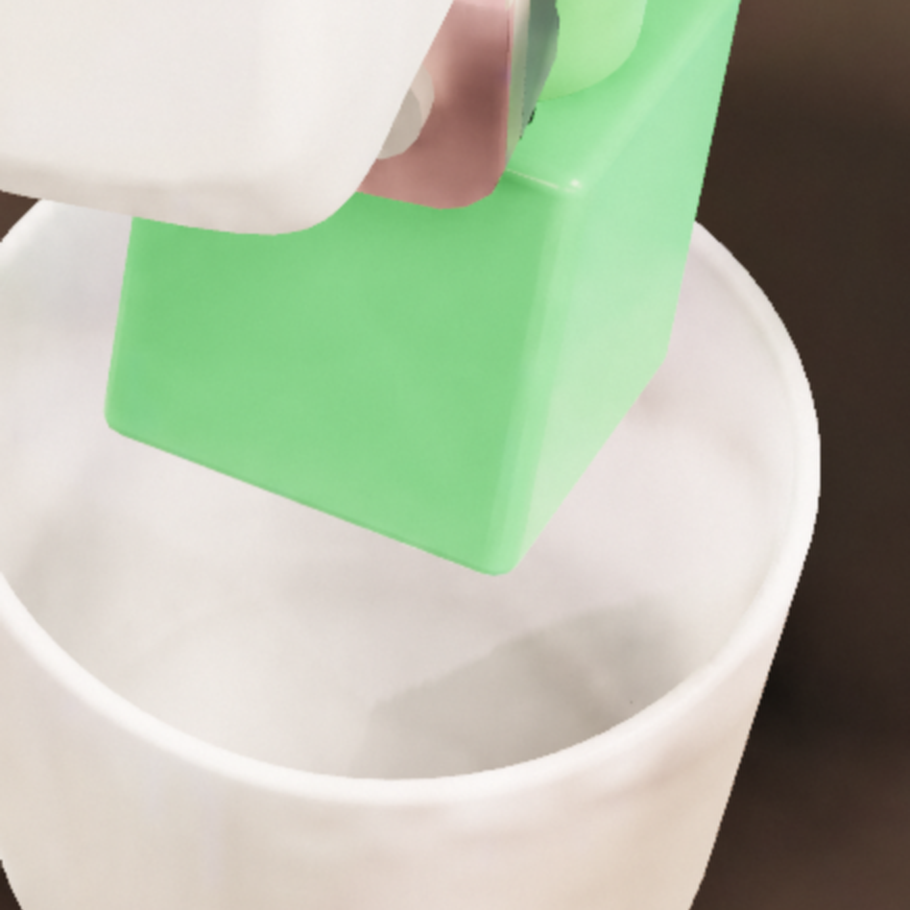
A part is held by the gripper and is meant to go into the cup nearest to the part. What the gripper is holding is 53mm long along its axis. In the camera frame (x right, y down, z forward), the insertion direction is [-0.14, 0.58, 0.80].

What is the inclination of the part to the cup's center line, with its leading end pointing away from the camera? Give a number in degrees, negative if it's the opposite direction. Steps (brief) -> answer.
If it were straight, the part would be seen about 37° from end-on
It's seen about 52° from end-on
Its back end leans 52 - 37 = 15° away from the camera, so its leading end points towards the camera
Answer: -15
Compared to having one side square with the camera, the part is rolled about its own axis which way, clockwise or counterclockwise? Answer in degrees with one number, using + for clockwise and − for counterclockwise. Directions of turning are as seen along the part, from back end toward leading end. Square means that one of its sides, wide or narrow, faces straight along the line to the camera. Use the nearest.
17
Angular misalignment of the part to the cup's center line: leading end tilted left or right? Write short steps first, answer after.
Leading end at (387, 394)
10 mm back along its center line: (407, 283)
If it were straight, that would be at (393, 308)
The difference has a component of 12.0 px right
At about 14.34 px/mm, that's 12.0 / 14.34 = 0.8 mm
Its back end leans asin(0.8 / 10) = 5° that way, so its leading end points left
Answer: Left
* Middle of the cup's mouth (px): (380, 435)
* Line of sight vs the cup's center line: 37°
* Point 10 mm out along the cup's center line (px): (386, 350)
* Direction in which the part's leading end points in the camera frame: [-0.21, 0.76, 0.61]
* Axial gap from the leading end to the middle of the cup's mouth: 5.2 mm
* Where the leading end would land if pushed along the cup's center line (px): (384, 438)
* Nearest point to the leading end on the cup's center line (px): (383, 392)
